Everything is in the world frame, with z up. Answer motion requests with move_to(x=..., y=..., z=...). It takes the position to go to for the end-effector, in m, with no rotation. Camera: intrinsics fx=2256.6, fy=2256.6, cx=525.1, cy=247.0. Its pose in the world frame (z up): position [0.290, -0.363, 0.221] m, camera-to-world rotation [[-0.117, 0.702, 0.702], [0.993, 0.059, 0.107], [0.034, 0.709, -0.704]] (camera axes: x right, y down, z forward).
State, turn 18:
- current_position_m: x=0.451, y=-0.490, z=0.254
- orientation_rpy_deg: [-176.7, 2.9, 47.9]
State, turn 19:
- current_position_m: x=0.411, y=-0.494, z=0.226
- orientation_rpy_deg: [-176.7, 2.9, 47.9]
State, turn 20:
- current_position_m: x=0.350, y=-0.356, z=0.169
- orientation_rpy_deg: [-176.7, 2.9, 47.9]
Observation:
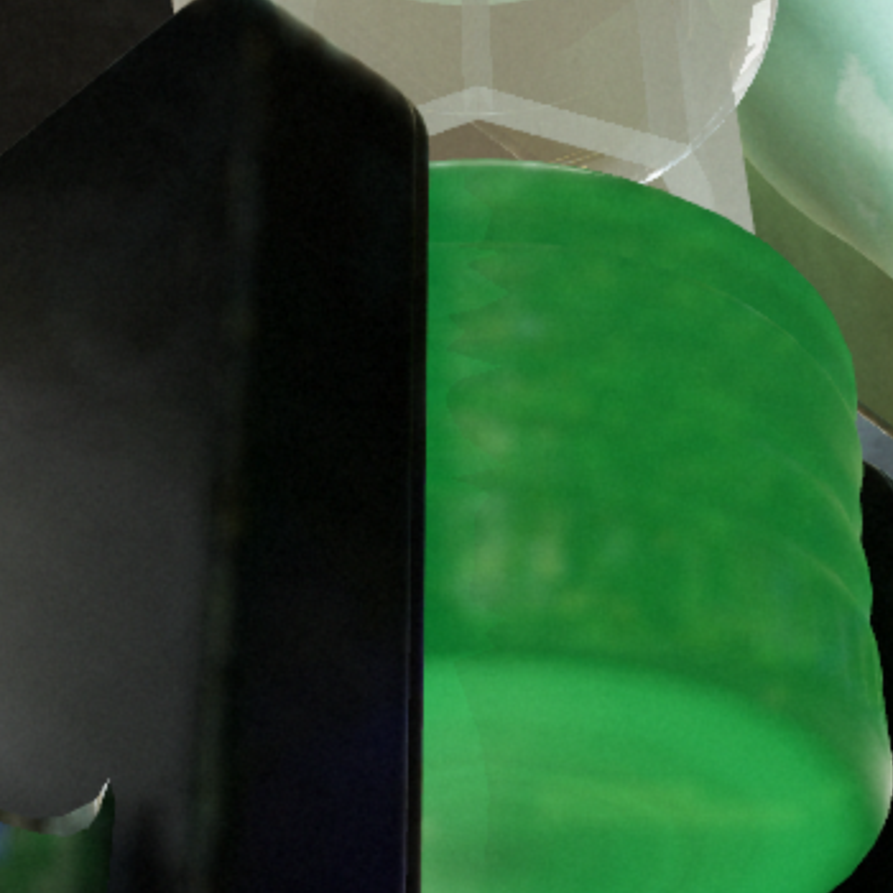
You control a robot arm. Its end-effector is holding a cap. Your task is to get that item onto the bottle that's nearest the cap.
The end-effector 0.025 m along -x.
move_to(x=0.325, y=-0.356, z=0.169)
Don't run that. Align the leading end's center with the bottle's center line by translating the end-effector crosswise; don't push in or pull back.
move_to(x=0.350, y=-0.356, z=0.169)
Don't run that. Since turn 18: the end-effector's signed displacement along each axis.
x=-0.101, y=0.134, z=-0.085
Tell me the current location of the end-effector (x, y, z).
x=0.350, y=-0.356, z=0.169
